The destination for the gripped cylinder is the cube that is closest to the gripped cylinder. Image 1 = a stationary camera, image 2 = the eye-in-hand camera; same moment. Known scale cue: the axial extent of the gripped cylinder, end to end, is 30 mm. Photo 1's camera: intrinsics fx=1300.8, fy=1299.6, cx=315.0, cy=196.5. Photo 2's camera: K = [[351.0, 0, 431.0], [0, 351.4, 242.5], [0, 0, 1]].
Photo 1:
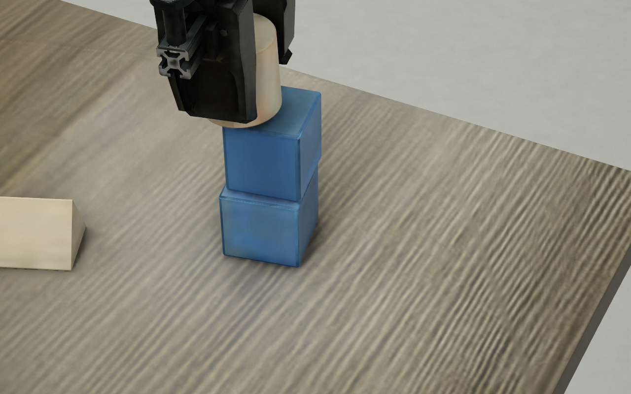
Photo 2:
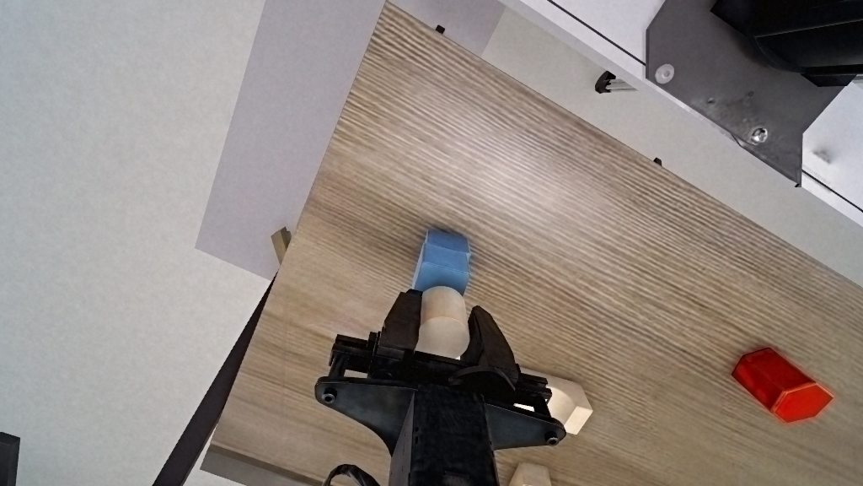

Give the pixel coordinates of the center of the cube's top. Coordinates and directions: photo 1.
(272, 107)
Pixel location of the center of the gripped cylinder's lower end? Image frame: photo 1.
(241, 104)
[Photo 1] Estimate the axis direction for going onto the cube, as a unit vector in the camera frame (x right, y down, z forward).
[0.01, 0.77, 0.64]
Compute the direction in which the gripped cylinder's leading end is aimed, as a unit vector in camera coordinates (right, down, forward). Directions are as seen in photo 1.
[0.05, 0.76, 0.64]
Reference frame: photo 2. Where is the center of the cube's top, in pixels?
(439, 288)
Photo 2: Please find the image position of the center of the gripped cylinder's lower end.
(440, 306)
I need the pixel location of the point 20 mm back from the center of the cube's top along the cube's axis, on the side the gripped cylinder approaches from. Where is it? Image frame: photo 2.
(440, 307)
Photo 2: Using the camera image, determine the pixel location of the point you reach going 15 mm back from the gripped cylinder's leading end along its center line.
(441, 322)
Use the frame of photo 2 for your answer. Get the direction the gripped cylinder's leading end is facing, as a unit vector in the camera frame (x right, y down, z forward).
[0.00, -0.42, 0.91]
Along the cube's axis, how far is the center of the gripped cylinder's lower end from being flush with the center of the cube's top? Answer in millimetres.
1.8 mm
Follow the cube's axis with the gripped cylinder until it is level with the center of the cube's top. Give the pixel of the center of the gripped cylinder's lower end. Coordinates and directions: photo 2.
(440, 304)
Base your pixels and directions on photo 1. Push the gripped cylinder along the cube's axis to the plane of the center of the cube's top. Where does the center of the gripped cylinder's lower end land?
(241, 108)
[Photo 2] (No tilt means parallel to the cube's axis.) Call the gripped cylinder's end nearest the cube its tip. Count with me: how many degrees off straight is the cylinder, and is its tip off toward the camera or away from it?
2 degrees, toward the camera.
